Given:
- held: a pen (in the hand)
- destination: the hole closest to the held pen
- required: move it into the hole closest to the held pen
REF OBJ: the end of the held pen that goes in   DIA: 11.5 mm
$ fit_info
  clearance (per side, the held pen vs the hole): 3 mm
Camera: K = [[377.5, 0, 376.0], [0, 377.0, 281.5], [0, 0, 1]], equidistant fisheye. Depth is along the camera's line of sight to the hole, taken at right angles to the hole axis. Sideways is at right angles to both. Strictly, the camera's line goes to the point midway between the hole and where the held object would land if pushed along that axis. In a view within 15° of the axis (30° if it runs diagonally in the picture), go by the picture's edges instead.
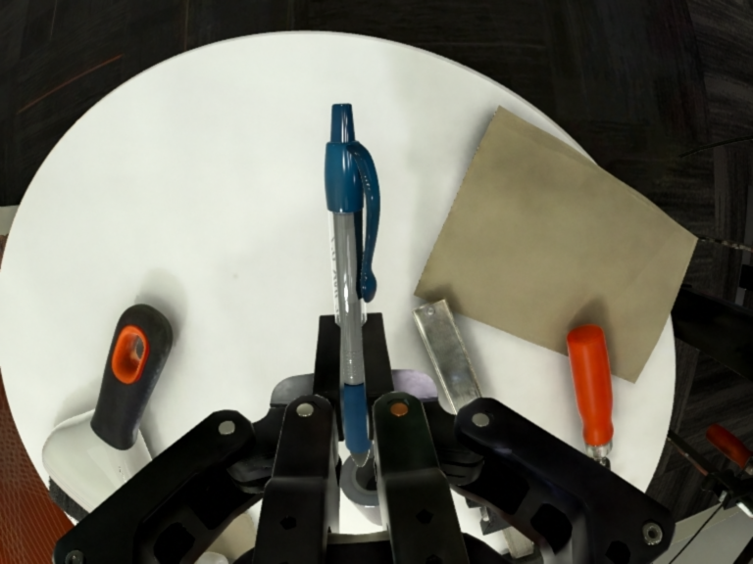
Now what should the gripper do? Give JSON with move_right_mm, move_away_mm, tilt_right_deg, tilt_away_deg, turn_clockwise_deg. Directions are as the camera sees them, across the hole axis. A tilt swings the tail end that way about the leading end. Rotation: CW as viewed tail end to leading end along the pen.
{"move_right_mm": 2.7, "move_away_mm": -3.9, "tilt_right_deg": -16, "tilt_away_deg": -2, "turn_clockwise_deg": 0}
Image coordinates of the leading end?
(360, 463)
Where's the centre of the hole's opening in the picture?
(373, 473)
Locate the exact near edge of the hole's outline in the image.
(383, 487)
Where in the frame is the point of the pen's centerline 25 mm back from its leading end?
(358, 428)
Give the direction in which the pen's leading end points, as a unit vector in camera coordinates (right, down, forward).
[0.01, 0.89, 0.46]
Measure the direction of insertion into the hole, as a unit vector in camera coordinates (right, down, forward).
[0.23, 0.78, 0.58]
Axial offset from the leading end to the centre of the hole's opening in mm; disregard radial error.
8.1 mm
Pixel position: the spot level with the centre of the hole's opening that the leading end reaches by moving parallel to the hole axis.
(365, 470)
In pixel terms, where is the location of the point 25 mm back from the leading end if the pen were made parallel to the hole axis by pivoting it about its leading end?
(343, 437)
